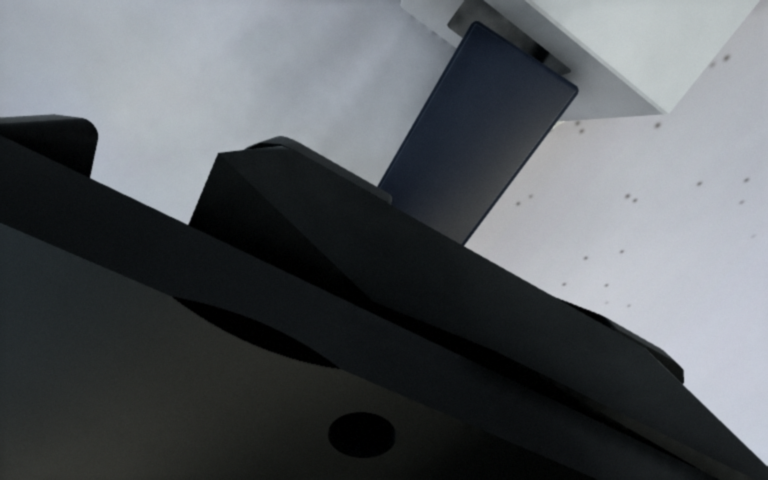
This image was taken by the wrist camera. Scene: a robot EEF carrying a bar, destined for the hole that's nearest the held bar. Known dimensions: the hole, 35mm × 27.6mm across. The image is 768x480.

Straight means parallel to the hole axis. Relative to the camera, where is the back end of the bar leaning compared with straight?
Away from the camera
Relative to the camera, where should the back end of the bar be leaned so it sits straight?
Toward the camera
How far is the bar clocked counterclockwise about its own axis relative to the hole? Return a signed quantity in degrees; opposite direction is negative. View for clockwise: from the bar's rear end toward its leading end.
8
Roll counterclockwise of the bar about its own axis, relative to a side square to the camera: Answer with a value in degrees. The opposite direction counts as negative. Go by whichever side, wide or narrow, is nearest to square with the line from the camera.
-7
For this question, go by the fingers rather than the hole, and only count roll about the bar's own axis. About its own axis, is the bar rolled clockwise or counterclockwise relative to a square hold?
counterclockwise
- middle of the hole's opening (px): (503, 46)
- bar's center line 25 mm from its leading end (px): (467, 137)
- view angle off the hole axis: 69 degrees
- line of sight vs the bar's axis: 76 degrees
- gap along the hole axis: 0.24 cm
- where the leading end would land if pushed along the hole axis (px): (521, 54)
